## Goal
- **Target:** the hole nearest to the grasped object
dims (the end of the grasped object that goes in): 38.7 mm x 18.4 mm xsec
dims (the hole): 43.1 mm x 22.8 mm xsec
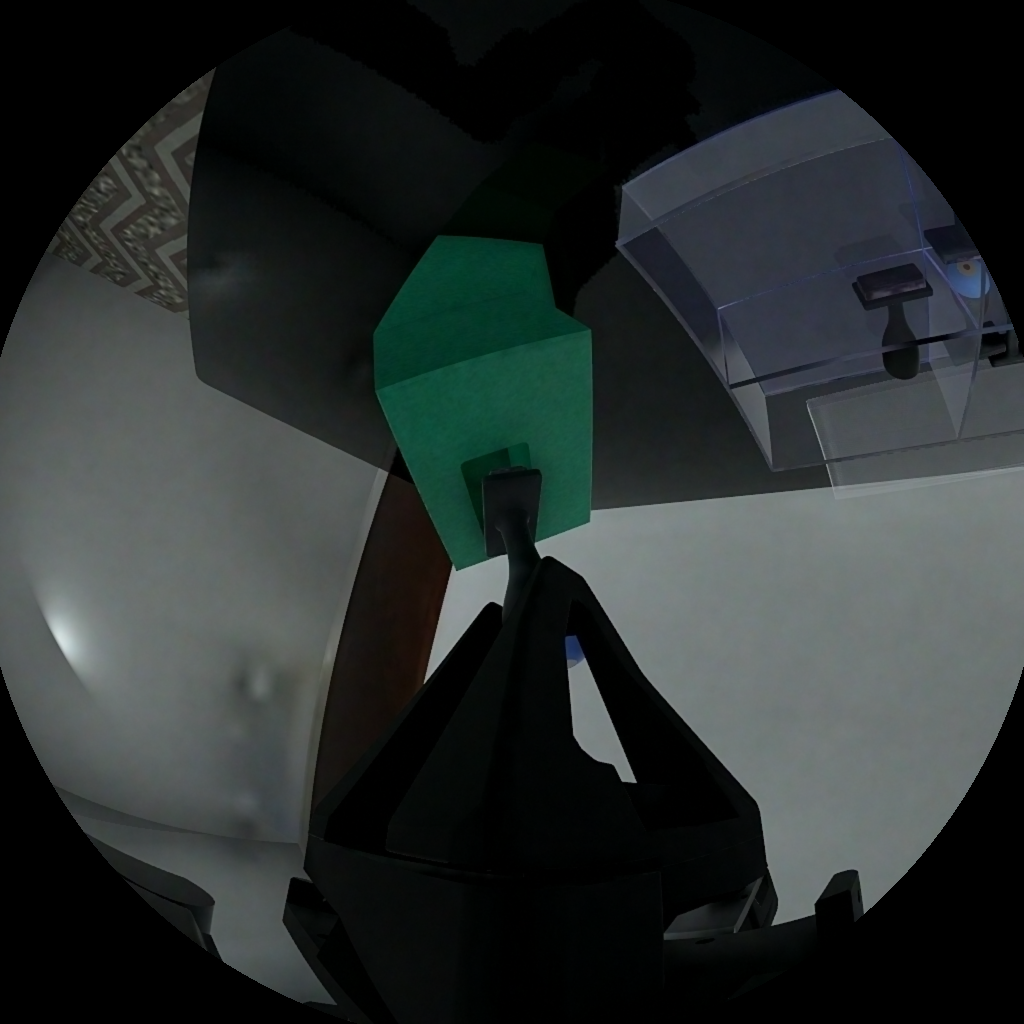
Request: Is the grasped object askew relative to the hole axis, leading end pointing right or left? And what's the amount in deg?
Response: right, 5.9 degrees

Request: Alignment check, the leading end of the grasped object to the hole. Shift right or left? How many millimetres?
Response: 0.0 mm

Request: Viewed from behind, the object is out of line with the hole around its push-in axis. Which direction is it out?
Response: Clockwise

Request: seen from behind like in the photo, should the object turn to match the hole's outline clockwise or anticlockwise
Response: anticlockwise
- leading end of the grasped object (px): (506, 502)
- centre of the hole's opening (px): (504, 498)
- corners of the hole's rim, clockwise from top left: (459, 463), (527, 440), (539, 524), (485, 544)
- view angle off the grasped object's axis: 48.0 degrees
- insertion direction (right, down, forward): [-0.32, -0.69, 0.65]
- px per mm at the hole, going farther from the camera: 1.9
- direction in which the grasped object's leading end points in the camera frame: [-0.23, -0.73, 0.65]
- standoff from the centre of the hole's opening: 2.3 mm
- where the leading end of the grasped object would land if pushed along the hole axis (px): (504, 498)
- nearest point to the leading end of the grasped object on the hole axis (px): (506, 502)
